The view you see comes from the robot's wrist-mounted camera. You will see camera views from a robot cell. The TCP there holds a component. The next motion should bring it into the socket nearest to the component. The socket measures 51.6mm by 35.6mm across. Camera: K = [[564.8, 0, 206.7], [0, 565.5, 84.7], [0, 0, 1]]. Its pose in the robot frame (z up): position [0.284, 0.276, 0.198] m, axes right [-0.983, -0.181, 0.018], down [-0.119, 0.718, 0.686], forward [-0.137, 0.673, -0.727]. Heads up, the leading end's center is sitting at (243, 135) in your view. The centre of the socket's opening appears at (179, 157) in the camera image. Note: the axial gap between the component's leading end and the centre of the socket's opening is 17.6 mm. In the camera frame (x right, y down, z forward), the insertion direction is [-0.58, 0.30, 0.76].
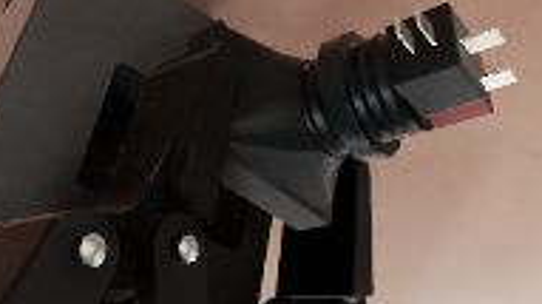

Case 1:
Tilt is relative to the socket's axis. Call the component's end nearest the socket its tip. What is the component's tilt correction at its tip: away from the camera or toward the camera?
The tip needs 14° away from the camera.

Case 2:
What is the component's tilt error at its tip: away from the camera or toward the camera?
The tip is off by 14° toward the camera.

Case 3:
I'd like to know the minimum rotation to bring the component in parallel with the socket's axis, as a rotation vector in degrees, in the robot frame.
[-5, 7, 10]

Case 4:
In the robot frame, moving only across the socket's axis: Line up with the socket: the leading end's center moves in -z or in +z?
+z

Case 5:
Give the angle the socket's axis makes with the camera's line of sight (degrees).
35°

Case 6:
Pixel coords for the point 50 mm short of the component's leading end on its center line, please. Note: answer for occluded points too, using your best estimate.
(432, 71)

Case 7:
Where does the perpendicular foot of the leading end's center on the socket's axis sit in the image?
(218, 143)

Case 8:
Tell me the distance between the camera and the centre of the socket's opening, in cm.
15.6 cm

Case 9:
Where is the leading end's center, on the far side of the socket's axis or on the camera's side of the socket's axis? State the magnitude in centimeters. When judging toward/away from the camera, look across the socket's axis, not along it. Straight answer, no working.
far side, 0.90 cm

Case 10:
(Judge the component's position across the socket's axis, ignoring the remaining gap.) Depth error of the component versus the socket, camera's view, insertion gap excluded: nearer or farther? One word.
farther

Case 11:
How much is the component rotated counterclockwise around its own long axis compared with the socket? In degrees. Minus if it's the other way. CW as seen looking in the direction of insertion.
+1

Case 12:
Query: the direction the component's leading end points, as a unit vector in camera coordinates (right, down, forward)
[-0.75, 0.32, 0.58]

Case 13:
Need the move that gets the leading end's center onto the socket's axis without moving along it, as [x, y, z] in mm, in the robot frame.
[7.2, -1.6, 5.1]

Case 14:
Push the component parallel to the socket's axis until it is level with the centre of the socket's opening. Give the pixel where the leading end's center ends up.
(204, 150)

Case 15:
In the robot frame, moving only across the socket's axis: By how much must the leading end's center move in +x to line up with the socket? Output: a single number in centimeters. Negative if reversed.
+0.72

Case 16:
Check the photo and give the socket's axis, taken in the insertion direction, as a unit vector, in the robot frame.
[0.43, 0.83, -0.36]

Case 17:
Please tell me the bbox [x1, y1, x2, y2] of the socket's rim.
[74, 60, 260, 252]
